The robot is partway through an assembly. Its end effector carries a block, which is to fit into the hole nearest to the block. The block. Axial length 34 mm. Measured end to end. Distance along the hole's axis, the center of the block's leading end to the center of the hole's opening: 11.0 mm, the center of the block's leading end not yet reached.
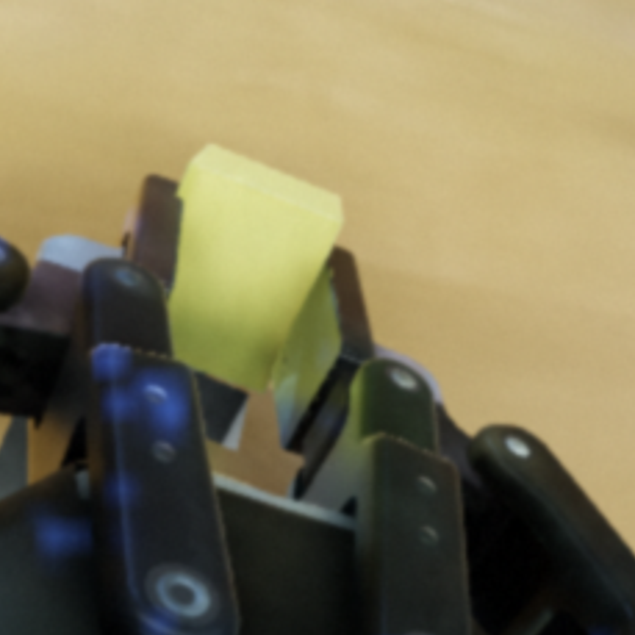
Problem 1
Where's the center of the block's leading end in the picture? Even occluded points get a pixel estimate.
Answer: (200, 345)
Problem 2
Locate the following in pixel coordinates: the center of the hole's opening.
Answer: (174, 390)
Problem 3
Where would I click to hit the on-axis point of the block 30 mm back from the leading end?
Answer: (263, 198)
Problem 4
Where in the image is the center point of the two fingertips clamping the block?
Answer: (230, 257)
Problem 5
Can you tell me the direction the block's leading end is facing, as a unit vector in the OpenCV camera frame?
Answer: [-0.39, 0.87, 0.32]
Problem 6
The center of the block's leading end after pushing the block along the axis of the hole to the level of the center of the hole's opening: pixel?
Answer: (175, 394)
